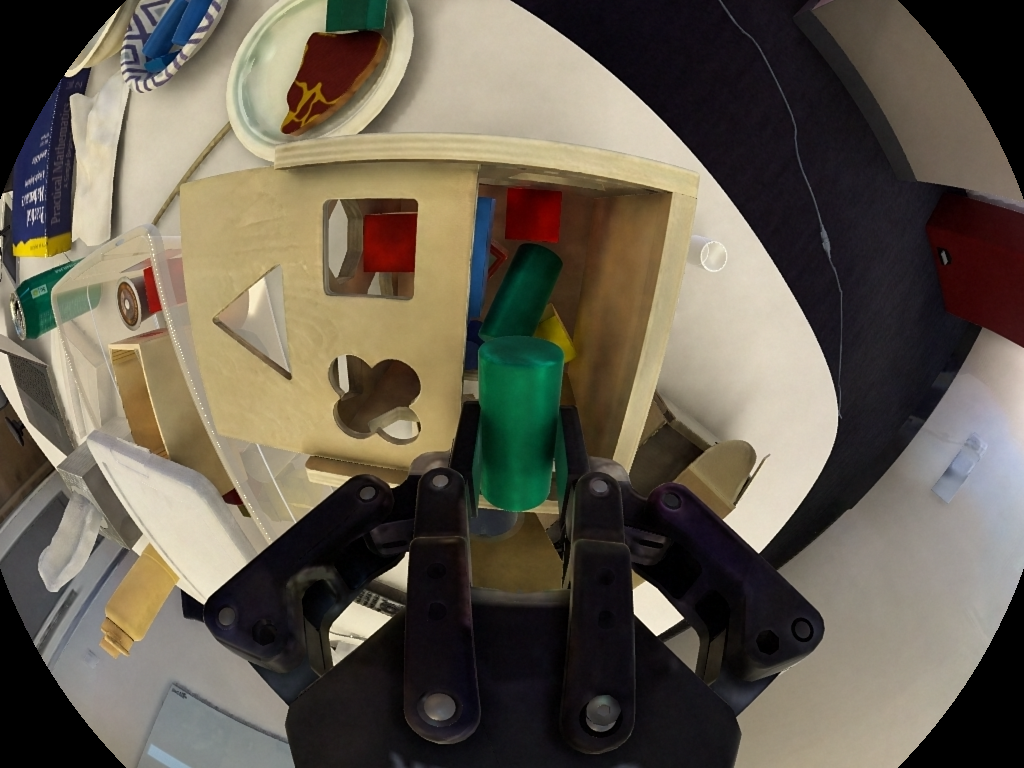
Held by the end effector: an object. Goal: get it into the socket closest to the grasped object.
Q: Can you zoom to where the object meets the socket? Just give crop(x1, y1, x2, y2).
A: crop(310, 320, 710, 720)
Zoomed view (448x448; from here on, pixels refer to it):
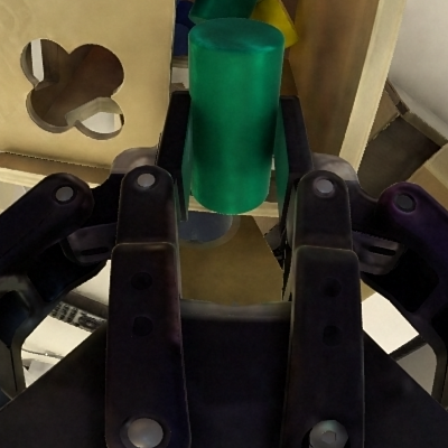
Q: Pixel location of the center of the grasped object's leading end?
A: (229, 187)
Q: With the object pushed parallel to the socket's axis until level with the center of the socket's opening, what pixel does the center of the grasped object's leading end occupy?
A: (220, 244)
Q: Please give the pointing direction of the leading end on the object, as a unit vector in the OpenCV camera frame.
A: [-0.03, 0.90, 0.44]
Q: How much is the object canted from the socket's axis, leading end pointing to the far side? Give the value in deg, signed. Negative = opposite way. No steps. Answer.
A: -0.3
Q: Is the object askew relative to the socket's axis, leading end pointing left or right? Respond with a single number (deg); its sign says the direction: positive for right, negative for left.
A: 4.6
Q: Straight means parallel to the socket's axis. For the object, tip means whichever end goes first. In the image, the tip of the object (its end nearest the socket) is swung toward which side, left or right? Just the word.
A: right
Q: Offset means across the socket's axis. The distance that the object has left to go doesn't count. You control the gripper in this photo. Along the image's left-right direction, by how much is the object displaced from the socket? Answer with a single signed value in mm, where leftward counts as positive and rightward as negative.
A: -11.4 mm
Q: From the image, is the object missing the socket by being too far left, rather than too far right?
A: No
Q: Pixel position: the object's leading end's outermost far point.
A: (231, 163)
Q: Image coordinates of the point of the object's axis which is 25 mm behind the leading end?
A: (231, 131)
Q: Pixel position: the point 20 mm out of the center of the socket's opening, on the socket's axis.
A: (200, 182)
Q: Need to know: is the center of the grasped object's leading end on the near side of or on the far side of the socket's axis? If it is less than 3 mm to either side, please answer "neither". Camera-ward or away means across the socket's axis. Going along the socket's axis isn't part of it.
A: near side
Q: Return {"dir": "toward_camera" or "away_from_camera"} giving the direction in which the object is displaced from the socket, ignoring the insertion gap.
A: {"dir": "toward_camera"}
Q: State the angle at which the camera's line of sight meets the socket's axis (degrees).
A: 43.7
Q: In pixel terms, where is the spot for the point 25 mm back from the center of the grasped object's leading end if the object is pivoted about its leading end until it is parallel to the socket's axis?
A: (238, 132)
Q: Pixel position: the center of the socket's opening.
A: (197, 215)
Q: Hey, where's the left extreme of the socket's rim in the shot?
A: (161, 210)
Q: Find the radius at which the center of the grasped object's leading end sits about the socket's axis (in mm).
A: 19.4
